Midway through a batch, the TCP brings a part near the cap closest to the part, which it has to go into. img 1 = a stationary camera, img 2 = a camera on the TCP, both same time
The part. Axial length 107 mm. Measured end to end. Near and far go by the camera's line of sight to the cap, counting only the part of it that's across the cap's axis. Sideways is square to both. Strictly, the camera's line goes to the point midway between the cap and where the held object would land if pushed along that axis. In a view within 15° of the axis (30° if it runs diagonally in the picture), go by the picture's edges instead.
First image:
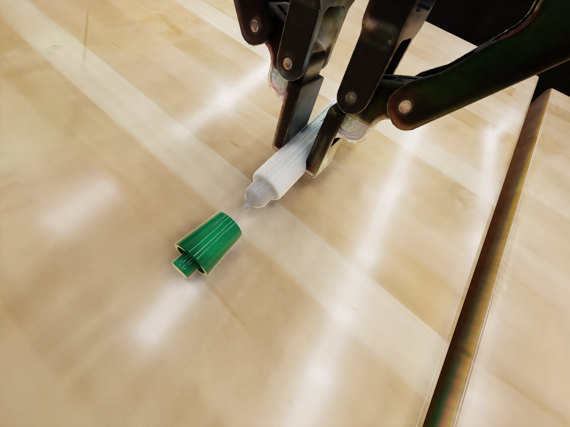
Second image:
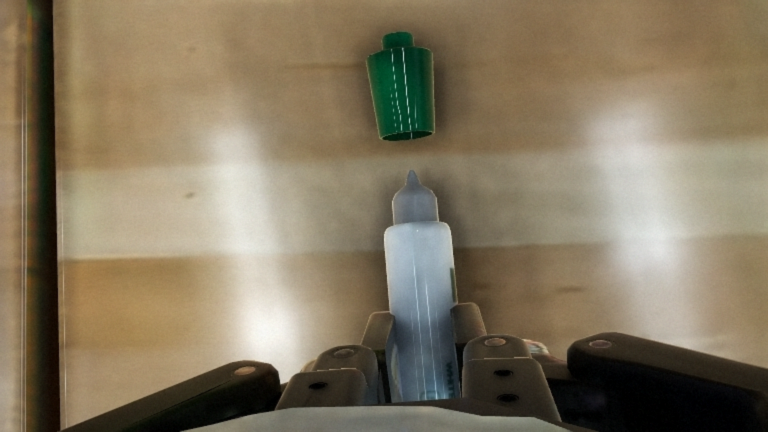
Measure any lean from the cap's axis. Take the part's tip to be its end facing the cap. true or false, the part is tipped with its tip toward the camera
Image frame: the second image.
false
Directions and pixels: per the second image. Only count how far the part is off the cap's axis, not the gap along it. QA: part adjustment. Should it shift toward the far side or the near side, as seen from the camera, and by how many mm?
Far side, 1.7 mm
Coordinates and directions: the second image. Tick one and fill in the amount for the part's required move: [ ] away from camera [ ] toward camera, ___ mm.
Away from camera, 1.7 mm
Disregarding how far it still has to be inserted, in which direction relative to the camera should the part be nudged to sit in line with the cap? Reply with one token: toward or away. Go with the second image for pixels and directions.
away
